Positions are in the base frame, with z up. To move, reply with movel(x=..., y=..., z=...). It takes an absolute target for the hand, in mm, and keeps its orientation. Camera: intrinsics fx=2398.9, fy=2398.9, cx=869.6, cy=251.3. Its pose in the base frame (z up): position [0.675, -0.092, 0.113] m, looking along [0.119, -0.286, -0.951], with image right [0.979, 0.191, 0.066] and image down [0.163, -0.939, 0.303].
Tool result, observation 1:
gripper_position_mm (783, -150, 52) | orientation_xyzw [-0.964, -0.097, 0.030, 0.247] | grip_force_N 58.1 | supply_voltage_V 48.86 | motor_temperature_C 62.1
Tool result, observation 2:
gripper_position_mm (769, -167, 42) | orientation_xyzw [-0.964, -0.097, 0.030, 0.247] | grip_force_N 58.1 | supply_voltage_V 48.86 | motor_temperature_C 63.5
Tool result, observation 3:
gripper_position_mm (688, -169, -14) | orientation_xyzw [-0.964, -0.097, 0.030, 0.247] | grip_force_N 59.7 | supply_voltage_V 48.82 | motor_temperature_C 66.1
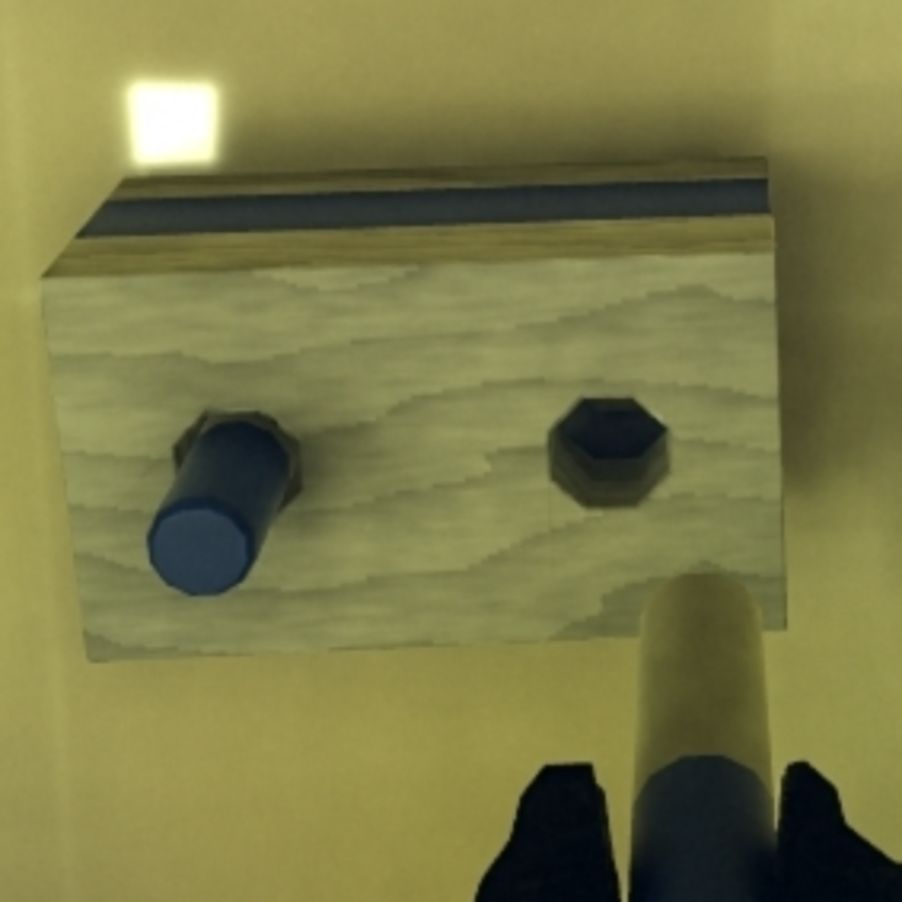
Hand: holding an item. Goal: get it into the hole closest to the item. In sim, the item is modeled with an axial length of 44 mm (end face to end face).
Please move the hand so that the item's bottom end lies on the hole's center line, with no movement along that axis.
movel(x=680, y=-172, z=-14)

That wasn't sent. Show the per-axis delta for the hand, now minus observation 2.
(-81, -2, -56)

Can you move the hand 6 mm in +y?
movel(x=688, y=-163, z=-14)
